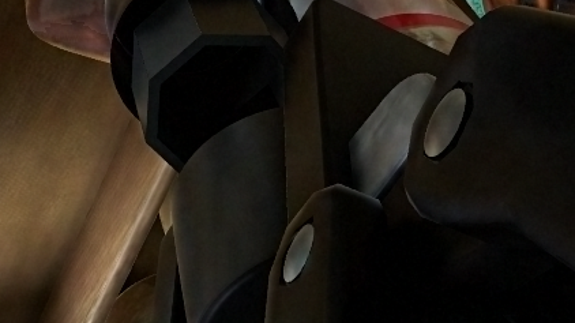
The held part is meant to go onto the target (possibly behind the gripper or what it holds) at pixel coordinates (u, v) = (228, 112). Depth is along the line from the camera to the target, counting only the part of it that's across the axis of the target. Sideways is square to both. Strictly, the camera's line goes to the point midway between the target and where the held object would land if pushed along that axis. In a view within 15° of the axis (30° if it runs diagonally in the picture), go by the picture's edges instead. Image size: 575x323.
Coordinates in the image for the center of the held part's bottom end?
(288, 197)
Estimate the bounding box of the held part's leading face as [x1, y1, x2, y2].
[170, 103, 405, 279]
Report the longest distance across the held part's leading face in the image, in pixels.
239
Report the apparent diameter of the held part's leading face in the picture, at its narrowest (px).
168
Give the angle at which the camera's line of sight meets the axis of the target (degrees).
28
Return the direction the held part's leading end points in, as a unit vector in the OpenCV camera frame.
[-0.16, -0.69, 0.71]
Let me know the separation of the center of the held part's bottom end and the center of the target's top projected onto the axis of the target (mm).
19.6
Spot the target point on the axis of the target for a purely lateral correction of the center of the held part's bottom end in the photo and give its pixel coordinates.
(260, 192)
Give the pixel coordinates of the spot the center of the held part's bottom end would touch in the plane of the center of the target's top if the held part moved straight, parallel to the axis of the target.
(253, 116)
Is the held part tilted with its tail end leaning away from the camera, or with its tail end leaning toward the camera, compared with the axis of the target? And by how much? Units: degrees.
12 degrees away
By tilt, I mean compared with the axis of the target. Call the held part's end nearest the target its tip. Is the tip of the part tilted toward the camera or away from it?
toward
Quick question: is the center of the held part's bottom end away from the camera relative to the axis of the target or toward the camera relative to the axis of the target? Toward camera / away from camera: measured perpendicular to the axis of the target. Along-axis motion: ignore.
away
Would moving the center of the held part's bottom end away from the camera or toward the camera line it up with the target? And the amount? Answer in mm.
1.9 mm toward
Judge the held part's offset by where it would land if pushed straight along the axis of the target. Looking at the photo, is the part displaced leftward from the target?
No
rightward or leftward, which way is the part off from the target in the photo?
rightward
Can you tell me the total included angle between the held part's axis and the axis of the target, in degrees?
13
